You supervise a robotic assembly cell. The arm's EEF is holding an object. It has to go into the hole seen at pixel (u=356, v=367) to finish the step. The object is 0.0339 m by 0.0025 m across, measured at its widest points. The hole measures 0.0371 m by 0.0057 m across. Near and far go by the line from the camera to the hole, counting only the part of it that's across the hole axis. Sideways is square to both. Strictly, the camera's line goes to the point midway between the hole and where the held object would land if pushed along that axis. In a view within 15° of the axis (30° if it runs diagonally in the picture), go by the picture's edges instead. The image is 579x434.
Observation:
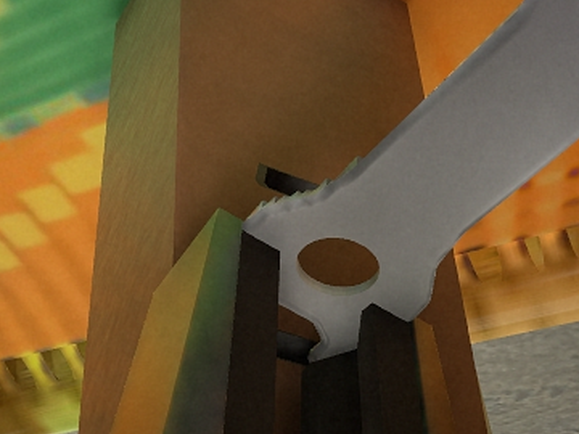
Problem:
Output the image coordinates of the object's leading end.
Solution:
(256, 334)
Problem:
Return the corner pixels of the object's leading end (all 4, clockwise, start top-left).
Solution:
(191, 293), (324, 364), (322, 375), (188, 304)
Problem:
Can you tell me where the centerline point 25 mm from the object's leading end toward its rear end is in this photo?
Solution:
(339, 260)
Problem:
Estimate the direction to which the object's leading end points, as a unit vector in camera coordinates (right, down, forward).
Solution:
[-0.46, 0.52, 0.72]
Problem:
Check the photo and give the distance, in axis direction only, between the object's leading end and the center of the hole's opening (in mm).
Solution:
0.9
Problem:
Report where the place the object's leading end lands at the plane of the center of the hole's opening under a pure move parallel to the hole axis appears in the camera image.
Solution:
(254, 336)
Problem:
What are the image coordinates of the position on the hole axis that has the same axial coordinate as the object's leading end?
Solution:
(359, 365)
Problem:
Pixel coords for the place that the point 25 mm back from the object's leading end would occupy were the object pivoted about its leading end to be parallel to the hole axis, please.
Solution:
(337, 260)
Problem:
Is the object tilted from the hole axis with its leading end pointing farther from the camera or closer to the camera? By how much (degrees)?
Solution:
1° closer
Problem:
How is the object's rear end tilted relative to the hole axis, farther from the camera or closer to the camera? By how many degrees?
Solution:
1° farther
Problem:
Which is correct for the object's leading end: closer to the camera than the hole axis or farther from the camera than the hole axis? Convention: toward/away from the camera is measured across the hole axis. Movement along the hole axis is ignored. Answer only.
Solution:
Closer
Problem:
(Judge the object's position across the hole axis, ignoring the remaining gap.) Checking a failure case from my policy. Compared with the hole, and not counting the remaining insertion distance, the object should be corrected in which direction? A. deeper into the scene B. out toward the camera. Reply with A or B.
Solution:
A
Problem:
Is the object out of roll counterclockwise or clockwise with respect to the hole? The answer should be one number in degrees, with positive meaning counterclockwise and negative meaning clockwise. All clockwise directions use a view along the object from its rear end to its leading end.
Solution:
-13
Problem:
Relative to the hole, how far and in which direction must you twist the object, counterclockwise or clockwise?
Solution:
Twist it 13° counterclockwise.
